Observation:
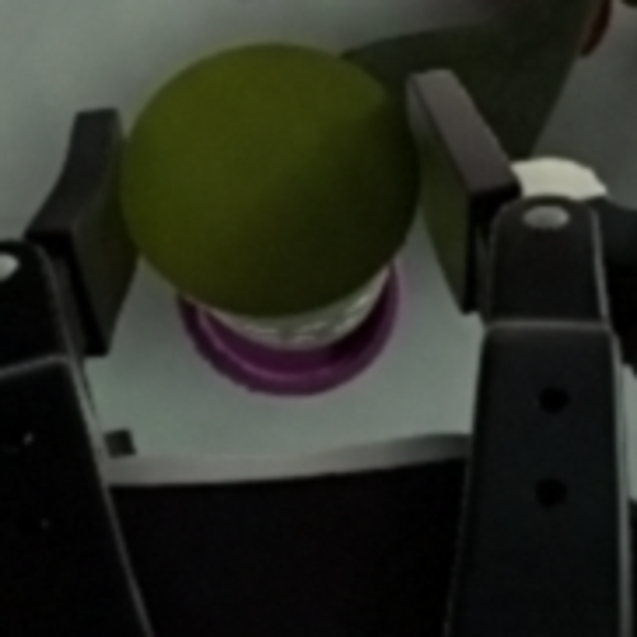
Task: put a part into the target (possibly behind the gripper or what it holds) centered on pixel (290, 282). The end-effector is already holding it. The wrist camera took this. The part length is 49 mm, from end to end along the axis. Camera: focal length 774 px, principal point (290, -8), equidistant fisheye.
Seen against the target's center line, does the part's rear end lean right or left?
Left
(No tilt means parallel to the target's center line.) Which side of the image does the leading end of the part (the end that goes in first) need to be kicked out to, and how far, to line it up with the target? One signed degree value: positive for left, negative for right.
10°
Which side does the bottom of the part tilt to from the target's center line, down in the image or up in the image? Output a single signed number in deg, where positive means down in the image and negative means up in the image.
5
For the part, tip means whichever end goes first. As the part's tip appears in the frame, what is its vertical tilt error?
Tip tilted down
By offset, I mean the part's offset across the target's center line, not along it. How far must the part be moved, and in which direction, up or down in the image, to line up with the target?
2 mm down
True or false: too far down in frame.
False
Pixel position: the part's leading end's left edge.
(205, 267)
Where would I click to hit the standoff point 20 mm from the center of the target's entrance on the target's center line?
(304, 261)
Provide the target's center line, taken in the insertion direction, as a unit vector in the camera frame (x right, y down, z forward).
[-0.13, 0.55, 0.83]
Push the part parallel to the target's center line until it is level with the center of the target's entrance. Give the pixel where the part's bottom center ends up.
(289, 273)
